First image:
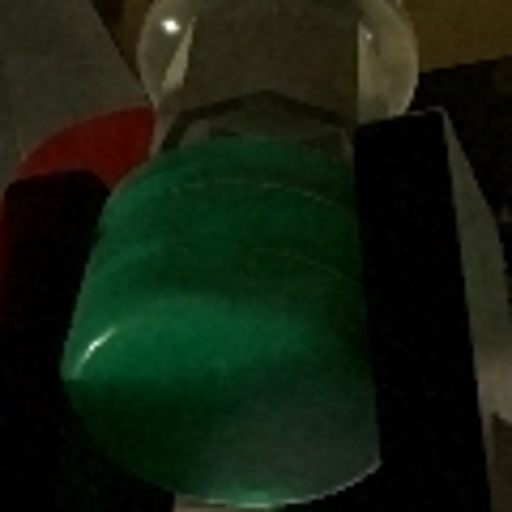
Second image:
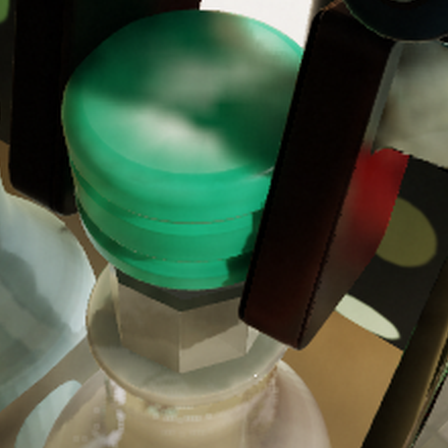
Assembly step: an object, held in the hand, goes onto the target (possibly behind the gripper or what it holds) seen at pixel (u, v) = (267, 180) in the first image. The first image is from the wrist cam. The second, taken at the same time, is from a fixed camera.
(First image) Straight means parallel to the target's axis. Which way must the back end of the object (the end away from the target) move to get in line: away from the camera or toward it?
Away from the camera
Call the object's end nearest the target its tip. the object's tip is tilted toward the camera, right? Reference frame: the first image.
no
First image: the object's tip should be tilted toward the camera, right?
yes
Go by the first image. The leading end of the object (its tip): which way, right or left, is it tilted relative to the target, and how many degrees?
Right, 2°
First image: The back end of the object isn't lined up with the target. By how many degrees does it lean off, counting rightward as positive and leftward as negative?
-2°
